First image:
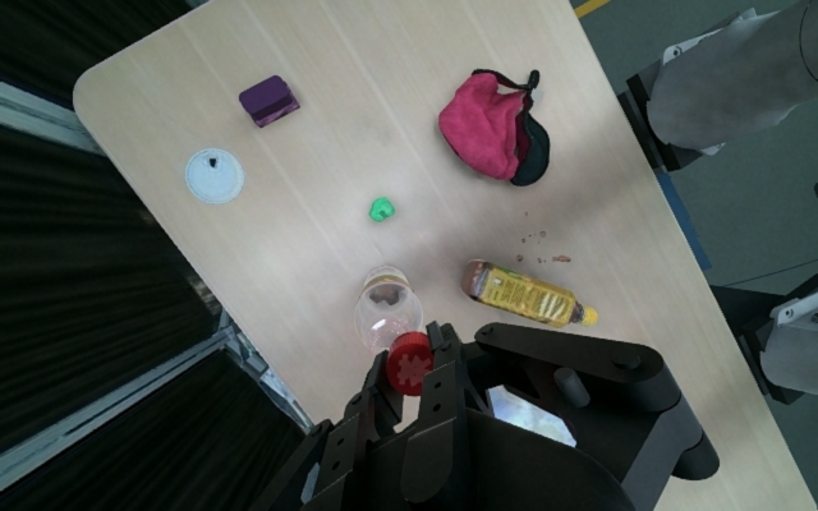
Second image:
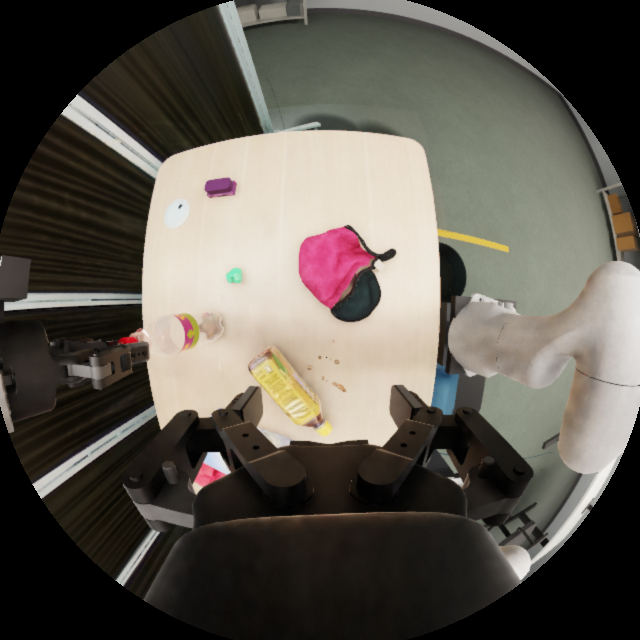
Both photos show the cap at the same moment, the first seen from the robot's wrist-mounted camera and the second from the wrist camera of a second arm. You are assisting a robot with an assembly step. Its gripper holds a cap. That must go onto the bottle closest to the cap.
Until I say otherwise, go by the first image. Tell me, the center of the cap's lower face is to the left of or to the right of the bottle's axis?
Right

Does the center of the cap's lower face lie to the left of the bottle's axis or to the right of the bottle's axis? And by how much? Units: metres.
Right, 0.0125 m

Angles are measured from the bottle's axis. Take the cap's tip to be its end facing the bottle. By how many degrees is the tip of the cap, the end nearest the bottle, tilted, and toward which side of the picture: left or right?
7° to the right
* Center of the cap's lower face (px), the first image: (414, 356)
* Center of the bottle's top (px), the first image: (391, 350)
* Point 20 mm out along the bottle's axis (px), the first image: (393, 367)
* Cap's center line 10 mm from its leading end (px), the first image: (414, 365)
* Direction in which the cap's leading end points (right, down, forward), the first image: [0.02, -0.07, 1.00]
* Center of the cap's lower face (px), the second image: (133, 349)
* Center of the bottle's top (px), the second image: (134, 343)
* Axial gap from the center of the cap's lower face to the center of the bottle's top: 0.0140 m
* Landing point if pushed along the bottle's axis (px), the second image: (140, 347)
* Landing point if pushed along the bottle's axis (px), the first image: (411, 345)
